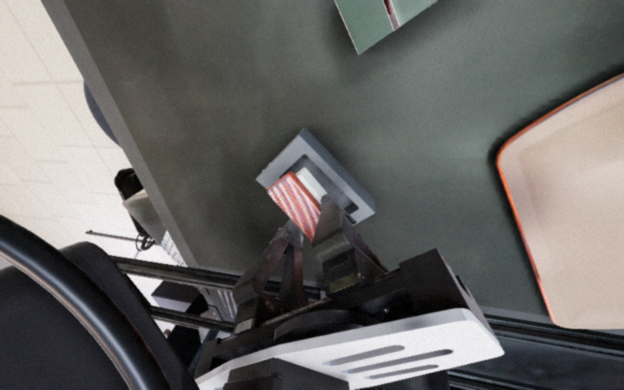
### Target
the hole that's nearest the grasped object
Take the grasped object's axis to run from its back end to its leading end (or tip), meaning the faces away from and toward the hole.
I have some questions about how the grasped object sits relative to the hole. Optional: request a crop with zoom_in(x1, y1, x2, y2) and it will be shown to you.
zoom_in(270, 120, 410, 260)
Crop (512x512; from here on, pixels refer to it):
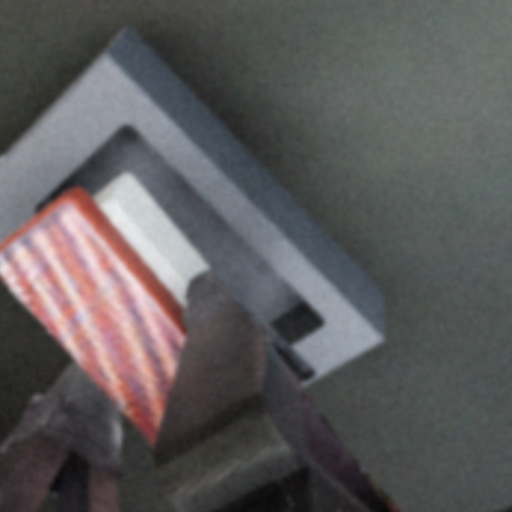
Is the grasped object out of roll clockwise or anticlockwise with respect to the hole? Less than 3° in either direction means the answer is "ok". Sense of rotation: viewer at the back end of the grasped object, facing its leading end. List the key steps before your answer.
Across its leading end, its midline runs from [77, 208] to [251, 408]
Matched to the hole, that would run from [70, 214] to [258, 404]
So it's rolled about 4° clockwise
Final answer: clockwise
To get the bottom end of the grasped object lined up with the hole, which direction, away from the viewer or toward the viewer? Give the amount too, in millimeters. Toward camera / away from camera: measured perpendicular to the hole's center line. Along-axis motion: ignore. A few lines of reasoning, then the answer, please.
Leading end at [168, 312], hole at [179, 267]
Gap along the axis ≈ 9.0 mm
Pushed straight in, it lands at [174, 292]
Its miss has a component of 25.7 px away from the viewer
Scale that way ≈ 3.16 px/mm
Offset = 25.7 / 3.16 = 8.1 mm
Final answer: 8.1 mm toward
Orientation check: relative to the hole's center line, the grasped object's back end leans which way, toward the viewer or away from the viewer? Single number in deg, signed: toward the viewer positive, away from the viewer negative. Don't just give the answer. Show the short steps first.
Leading end at [168, 312]
30 mm back along its center line: [146, 376]
If it were straight, that would be at [142, 391]
The difference has a component of 14.6 px toward the viewer
At about 3.36 px/mm, that's 14.6 / 3.36 = 4.3 mm
Its back end leans asin(4.3 / 30) = 8° that way, so its leading end points away from the viewer
Final answer: 8
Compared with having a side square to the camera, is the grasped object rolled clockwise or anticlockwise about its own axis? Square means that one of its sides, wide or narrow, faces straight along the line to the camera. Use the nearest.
clockwise
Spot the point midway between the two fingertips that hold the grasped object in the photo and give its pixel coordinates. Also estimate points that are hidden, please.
[148, 322]
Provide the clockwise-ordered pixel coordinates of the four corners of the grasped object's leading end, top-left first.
[29, 246], [129, 167], [304, 377], [201, 437]
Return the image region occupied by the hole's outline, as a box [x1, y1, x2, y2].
[31, 121, 328, 388]
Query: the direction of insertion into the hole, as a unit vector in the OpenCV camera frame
[0.20, -0.54, 0.82]
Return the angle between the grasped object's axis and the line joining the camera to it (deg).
29
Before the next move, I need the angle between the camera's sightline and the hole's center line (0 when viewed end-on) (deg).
34
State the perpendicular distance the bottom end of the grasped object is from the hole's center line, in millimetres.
8.2
